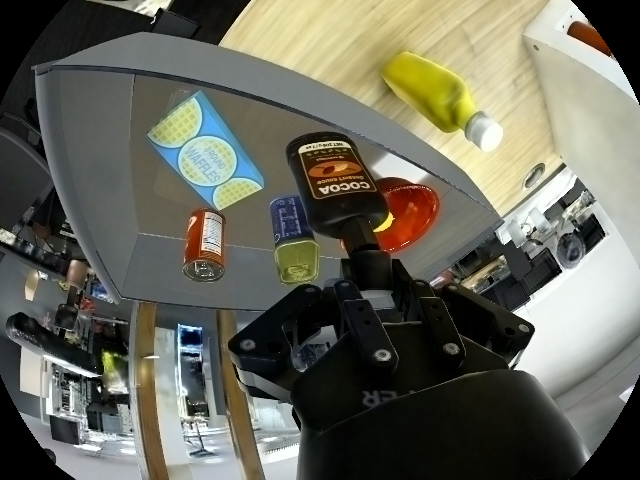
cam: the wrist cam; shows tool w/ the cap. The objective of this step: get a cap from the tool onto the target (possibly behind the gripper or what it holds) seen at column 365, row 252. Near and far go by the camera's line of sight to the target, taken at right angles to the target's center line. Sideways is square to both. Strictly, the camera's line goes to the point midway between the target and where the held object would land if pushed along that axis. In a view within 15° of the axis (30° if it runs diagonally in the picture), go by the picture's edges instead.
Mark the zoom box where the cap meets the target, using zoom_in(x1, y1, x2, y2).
zoom_in(300, 220, 400, 320)
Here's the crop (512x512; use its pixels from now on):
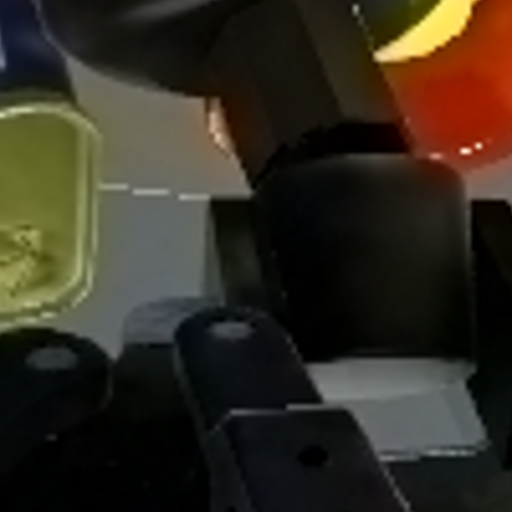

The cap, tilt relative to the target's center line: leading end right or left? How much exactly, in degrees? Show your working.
Leading end at (358, 192)
20 mm back along its center line: (364, 333)
If it were straight, that would be at (408, 317)
The difference has a component of 46.5 px left
At about 7.57 px/mm, that's 46.5 / 7.57 = 6.1 mm
Its back end leans asin(6.1 / 20) = 18° that way, so its leading end points right
Answer: right, 18°

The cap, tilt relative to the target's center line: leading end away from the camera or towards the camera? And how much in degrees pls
towards, 7°

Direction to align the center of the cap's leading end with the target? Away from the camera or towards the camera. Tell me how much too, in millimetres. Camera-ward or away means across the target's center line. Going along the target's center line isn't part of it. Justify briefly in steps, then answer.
Leading end at (358, 192), target at (335, 168)
Gap along the axis ≈ 4.9 mm
Pushed straight on, it lands at (347, 163)
Its miss has a component of 0.1 px towards the camera
Scale that way ≈ 3.44 px/mm
Offset = 0.1 / 3.44 = 0.0 mm
Answer: 0.0 mm
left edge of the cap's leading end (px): (251, 202)
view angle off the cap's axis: 70°
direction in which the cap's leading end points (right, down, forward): [0.03, -0.91, 0.41]
